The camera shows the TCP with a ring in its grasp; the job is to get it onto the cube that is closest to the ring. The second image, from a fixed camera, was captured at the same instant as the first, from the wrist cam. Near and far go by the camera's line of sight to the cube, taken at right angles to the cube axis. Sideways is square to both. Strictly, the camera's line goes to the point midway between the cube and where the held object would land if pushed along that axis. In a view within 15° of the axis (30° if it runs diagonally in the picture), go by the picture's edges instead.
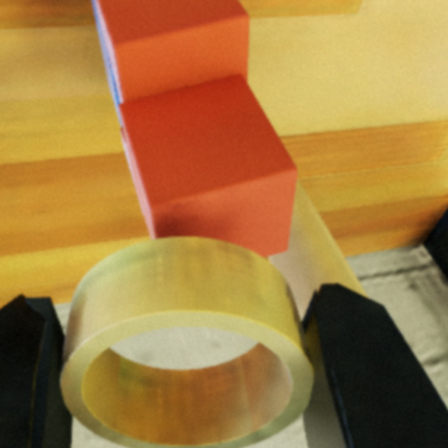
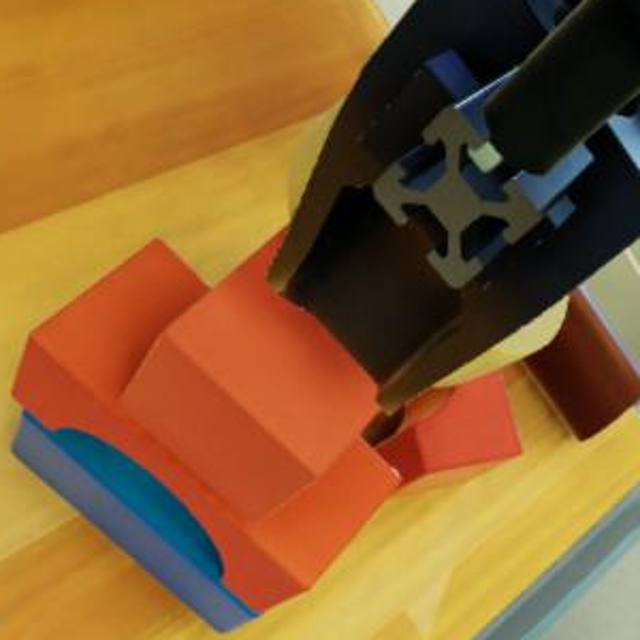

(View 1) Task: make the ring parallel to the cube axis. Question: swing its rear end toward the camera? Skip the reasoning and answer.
no
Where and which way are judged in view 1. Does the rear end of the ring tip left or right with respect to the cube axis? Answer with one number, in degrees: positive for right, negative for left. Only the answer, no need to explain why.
-11
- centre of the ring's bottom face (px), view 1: [181, 315]
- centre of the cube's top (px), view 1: [227, 233]
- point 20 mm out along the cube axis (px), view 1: [265, 323]
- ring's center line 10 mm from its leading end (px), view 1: [184, 365]
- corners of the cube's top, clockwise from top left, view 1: [150, 209], [300, 169], [289, 252], [164, 288]
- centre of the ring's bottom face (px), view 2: [403, 251]
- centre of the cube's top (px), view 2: [305, 345]
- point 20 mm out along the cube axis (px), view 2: [361, 288]
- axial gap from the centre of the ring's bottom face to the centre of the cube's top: 14.4 mm
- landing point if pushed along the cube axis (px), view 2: [361, 292]
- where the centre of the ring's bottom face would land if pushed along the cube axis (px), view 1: [161, 250]
